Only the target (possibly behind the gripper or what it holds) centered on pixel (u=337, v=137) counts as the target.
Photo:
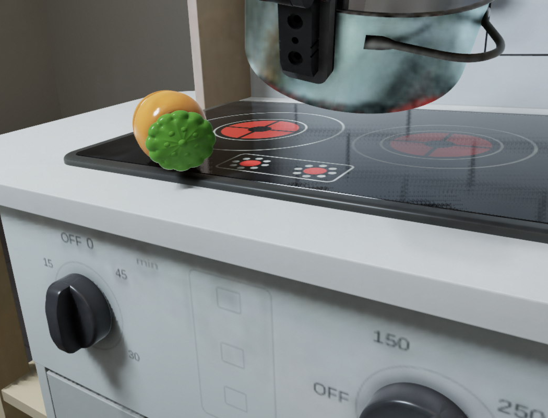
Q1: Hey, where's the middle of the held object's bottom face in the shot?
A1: (348, 66)
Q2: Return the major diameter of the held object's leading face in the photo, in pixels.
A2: 194 px
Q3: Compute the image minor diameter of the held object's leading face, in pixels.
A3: 85 px
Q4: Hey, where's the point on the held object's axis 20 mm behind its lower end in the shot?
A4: (355, 29)
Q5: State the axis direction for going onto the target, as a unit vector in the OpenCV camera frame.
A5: [0.07, 0.93, 0.35]
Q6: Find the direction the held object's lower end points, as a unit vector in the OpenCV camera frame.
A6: [-0.01, 0.76, 0.65]
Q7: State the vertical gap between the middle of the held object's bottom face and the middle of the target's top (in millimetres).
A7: 42.4 mm
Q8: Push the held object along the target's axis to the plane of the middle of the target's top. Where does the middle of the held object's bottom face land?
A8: (347, 145)
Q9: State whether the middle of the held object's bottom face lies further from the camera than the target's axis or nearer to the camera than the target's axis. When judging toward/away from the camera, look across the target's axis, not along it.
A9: Nearer
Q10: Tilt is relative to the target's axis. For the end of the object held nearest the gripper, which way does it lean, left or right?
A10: right
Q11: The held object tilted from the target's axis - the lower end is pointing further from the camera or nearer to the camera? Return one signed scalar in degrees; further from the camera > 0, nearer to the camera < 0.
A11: 18.9
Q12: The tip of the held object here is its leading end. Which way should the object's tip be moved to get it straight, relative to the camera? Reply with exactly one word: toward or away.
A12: toward
